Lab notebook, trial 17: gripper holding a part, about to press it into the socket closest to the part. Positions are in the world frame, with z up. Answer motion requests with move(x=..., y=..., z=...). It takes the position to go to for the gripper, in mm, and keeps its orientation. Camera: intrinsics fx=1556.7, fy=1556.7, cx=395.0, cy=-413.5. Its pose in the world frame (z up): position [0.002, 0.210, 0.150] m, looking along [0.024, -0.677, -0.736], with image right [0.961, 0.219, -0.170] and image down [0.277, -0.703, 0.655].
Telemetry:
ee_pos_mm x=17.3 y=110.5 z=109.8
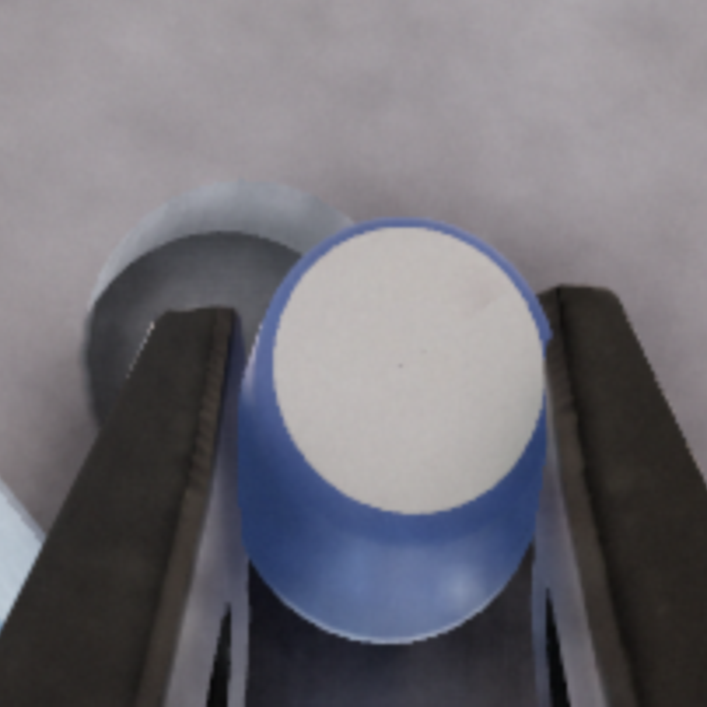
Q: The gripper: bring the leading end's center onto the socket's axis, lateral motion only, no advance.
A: move(x=8.8, y=110.9, z=102.2)
